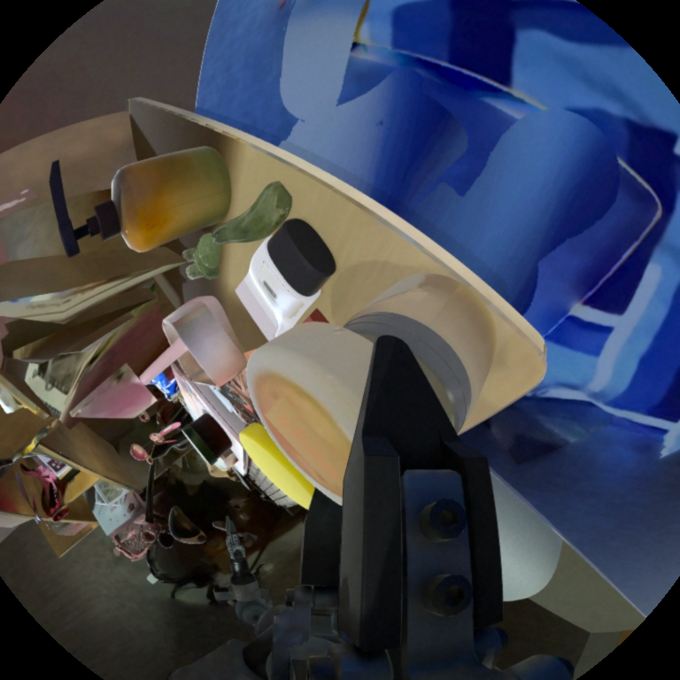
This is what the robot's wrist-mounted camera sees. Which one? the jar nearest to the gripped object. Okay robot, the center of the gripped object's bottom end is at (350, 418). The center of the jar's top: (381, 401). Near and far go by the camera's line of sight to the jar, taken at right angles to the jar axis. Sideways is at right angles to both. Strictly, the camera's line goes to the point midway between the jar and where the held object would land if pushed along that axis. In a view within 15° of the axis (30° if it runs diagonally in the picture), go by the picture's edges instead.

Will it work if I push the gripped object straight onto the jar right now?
Not yet. Swing the gripped object's tail end 3° right, pivoting on its leading end. Shift the gripped object 0.0043 m right and 0.0067 m farther from the camera. Then slide it straight on.

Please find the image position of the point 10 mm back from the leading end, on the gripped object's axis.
(330, 437)

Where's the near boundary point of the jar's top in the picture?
(421, 356)

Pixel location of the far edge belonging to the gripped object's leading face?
(325, 448)

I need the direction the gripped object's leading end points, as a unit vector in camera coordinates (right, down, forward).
[0.65, -0.46, 0.61]

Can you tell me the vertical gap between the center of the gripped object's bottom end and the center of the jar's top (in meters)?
0.0178

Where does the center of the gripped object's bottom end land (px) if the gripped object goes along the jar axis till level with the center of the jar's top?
(379, 386)

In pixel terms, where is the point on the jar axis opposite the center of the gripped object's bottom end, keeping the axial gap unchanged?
(353, 433)
